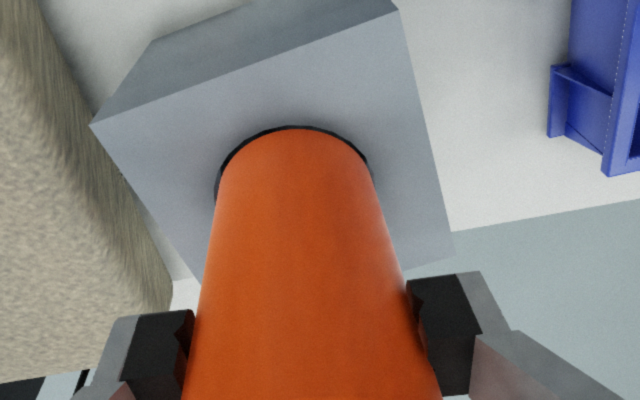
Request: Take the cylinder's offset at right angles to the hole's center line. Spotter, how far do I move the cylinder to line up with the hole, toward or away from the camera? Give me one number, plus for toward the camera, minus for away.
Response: -2.7 mm
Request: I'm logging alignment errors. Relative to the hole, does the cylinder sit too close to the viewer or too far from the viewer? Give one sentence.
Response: It sits too close to the viewer.
